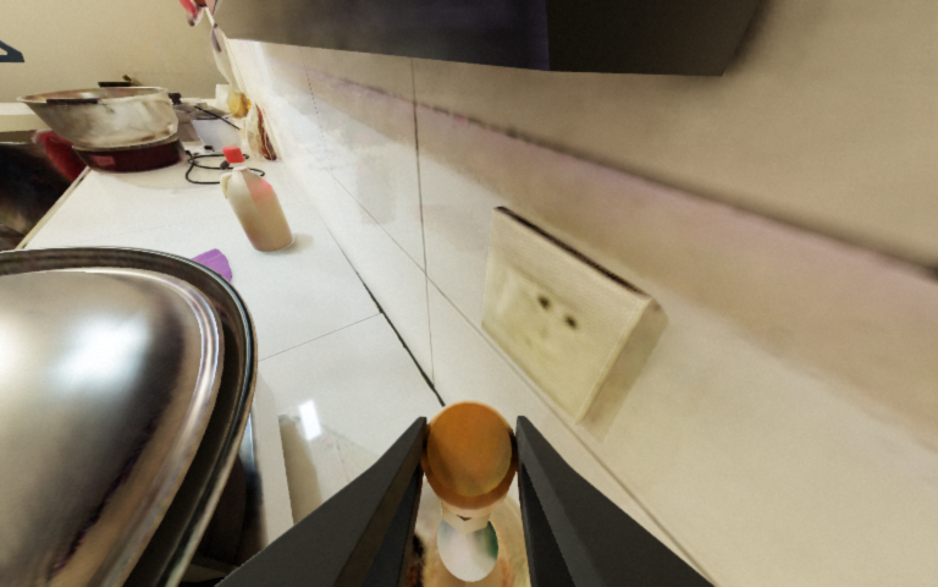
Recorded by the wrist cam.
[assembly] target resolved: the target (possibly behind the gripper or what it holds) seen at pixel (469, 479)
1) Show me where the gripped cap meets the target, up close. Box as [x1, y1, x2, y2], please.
[380, 390, 550, 560]
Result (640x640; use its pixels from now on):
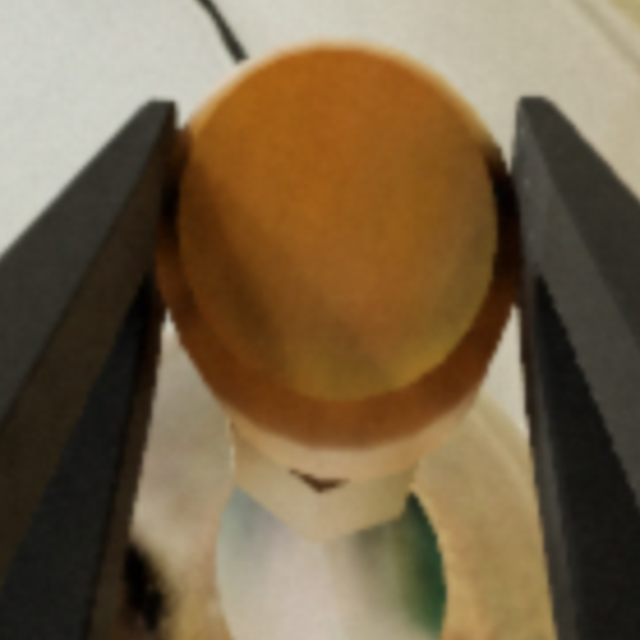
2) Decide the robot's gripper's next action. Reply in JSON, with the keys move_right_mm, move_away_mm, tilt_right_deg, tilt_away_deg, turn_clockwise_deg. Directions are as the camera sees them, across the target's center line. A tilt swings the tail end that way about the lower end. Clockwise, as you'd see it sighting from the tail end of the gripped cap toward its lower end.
{"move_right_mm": 0.0, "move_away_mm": -1.7, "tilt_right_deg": 0, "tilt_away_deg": 6, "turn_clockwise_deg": 0}
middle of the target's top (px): (336, 334)
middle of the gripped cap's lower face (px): (342, 286)
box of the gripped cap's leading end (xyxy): [187, 126, 498, 481]
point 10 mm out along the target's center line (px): (340, 303)
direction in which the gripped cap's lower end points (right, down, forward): [-0.03, 0.69, 0.73]
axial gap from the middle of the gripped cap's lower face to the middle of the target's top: 9.8 mm
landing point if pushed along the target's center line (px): (339, 317)
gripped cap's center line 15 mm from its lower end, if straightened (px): (349, 231)
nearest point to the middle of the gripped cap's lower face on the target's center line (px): (340, 304)
